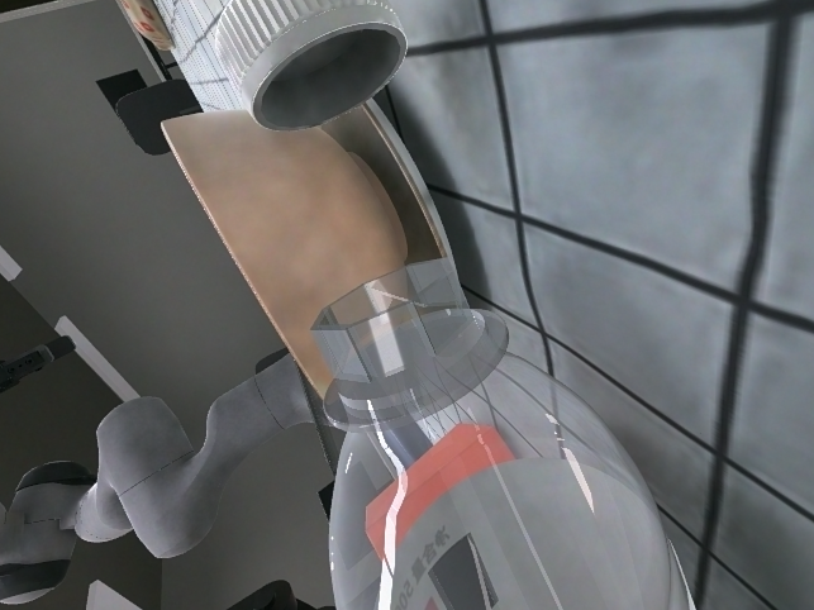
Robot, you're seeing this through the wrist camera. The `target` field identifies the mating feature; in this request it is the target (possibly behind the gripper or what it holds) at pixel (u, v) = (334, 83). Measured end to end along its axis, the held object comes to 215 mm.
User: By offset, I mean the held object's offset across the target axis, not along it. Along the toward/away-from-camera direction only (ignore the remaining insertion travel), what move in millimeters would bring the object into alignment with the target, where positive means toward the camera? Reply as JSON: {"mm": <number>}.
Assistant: {"mm": -4.9}
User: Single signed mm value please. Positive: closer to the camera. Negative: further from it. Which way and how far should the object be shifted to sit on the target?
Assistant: -4.9
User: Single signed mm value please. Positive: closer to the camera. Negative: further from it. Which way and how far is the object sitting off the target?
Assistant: 4.9
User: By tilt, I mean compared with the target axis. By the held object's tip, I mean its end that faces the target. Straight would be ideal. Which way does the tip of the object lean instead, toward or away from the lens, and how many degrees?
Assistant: Toward the lens, 12°
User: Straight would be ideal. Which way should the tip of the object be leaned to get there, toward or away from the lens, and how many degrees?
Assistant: Away from the lens, 12°
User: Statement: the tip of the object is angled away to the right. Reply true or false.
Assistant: true
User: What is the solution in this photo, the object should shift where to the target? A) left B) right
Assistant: B
